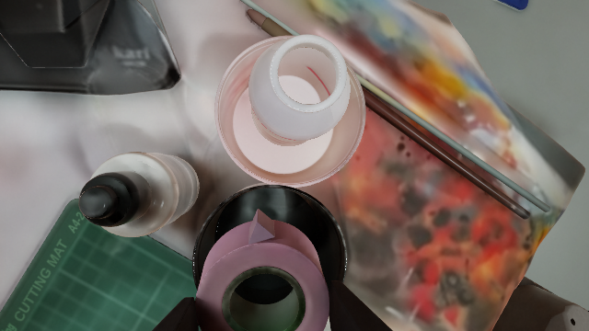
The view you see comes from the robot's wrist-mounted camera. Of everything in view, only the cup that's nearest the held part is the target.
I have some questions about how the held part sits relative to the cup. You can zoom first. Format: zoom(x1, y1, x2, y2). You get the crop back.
zoom(100, 31, 400, 331)
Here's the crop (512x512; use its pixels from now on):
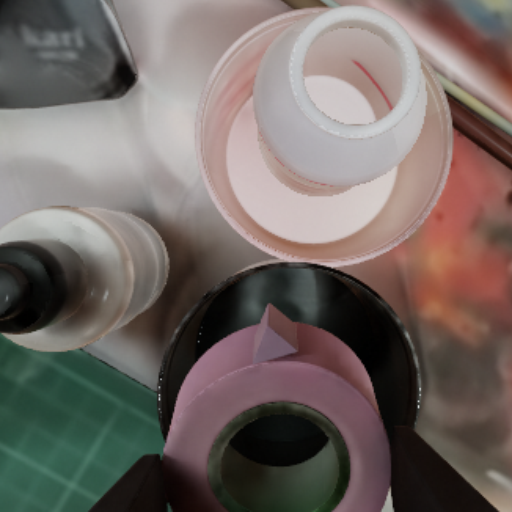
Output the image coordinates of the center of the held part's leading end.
[278, 416]
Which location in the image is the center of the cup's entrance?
[292, 394]
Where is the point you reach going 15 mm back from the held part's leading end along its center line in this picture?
[277, 456]
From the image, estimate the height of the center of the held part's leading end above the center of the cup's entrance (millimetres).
21.2 mm
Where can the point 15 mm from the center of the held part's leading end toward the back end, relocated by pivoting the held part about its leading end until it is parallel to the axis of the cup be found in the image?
[279, 441]
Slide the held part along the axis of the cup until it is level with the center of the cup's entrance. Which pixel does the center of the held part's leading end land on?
[276, 389]
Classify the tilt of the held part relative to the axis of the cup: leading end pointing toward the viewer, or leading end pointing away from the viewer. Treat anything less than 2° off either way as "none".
toward
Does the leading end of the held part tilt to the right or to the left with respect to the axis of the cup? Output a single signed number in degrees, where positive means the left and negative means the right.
-2.1
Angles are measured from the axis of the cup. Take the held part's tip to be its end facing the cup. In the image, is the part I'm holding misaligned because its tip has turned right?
Yes
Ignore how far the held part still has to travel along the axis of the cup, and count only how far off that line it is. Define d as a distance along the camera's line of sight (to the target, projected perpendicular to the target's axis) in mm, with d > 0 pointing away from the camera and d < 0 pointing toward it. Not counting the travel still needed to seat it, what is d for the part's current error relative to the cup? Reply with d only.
-1.7
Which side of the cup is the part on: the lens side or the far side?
the lens side
